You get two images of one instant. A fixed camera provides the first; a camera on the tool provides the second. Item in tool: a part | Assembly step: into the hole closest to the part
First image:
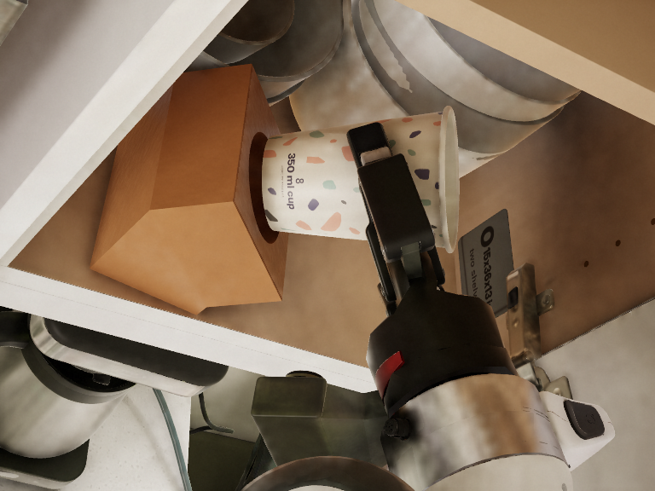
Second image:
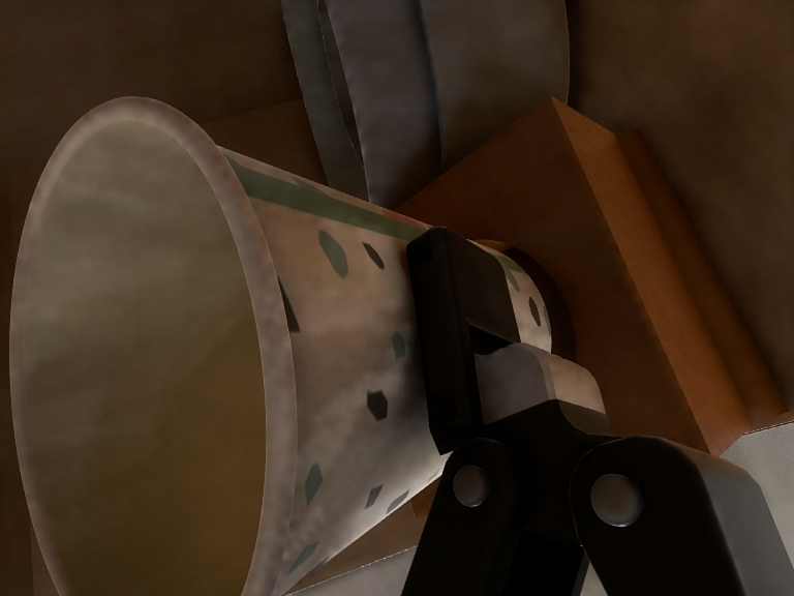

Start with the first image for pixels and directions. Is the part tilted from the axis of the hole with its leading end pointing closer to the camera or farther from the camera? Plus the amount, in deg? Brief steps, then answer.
If it were straight, the part would be seen about 75° from end-on
It's seen about 76° from end-on
Its tail end leans 76 - 75 = 1° farther from the camera, so its leading end points closer to the camera
Answer: 1° closer

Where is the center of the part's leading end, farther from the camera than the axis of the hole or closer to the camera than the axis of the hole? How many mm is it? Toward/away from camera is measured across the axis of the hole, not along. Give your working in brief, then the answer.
The first image: leading end at (273, 183), hole at (265, 188)
The second image: leading end at (463, 337), hole at (474, 346)
Let g be the gap along the axis, d the offset away from the first image's camera, and s the offset downward in the first image
s ≈ -2.3 mm
In the first image it looks 5.2 mm out along the axis: 0.96 g + 0.27 d = 5.2
In the second image it looks -3.5 mm across the axis (down is positive): -0.81 d + 0.58 s = -3.5
Solving: g = 4.7 mm, d = 2.7 mm
Answer: 2.7 mm farther

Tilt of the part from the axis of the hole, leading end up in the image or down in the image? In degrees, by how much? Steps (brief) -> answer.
Leading end at (273, 183)
50 mm back along its center line: (352, 182)
If it were straight, that would be at (352, 175)
The difference has a component of 7.0 px down in the image
At about 1.63 px/mm, that's 7.0 / 1.63 = 4.3 mm
Its tail end leans asin(4.3 / 50) = 5° that way, so its leading end points up in the image
Answer: 5° up
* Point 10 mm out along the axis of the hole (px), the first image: (281, 186)
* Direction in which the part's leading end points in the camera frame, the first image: [-0.98, 0.01, 0.20]
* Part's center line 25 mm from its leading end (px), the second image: (418, 343)
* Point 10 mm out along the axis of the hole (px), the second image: (455, 348)
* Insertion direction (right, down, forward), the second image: [0.68, 0.00, 0.73]
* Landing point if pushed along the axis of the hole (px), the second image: (471, 336)
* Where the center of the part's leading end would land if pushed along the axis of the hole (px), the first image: (266, 184)
